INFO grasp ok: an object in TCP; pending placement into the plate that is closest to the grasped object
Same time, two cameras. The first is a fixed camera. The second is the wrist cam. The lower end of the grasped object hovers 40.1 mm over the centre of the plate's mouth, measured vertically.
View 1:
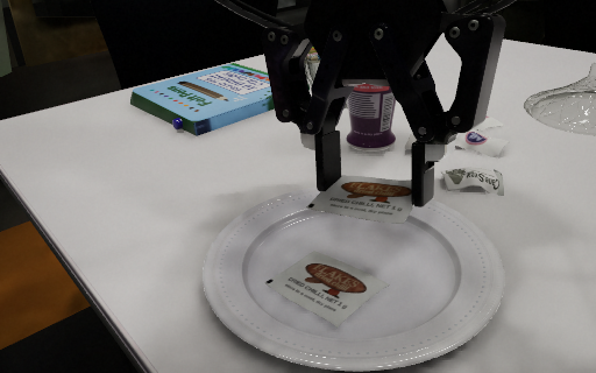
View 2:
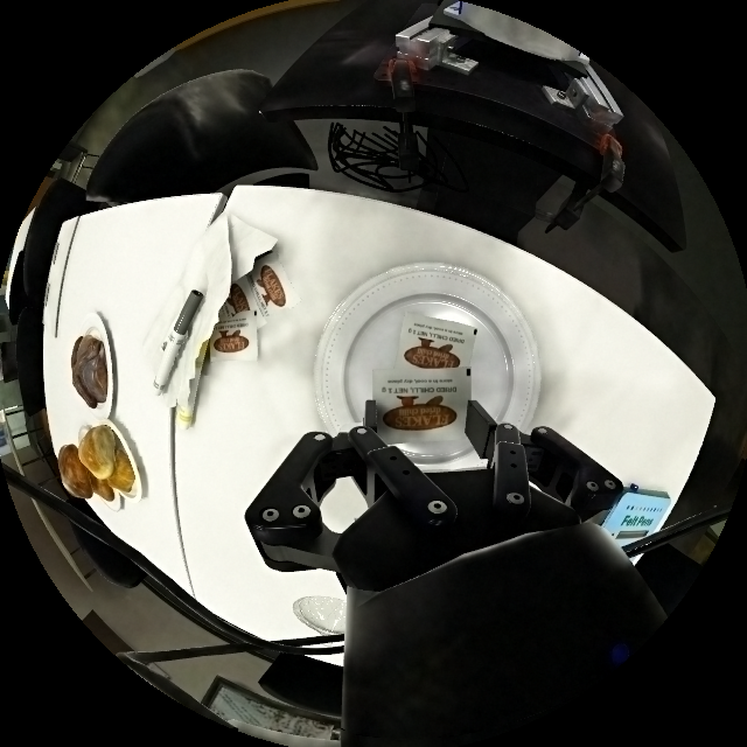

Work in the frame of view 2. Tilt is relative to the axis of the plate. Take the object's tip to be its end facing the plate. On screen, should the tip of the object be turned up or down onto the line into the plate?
up
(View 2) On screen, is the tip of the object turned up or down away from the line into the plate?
down
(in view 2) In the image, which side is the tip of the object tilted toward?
Left
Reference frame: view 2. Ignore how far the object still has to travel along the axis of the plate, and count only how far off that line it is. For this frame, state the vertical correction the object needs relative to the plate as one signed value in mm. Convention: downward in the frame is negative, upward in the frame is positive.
+7.7 mm
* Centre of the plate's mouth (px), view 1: (349, 253)
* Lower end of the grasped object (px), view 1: (369, 197)
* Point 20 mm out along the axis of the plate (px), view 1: (349, 227)
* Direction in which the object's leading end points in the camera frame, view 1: [0.19, 0.86, 0.46]
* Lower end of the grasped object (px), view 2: (422, 405)
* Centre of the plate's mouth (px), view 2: (432, 383)
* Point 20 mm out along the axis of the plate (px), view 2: (435, 388)
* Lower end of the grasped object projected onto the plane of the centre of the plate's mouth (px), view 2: (419, 393)
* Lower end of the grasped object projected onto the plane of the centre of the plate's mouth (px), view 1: (368, 251)
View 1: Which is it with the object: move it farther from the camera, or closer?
Move it closer to the camera, 2.5 mm.
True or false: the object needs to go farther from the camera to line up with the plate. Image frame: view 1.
False
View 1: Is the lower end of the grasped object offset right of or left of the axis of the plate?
Right
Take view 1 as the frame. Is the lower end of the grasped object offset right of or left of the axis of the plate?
Right
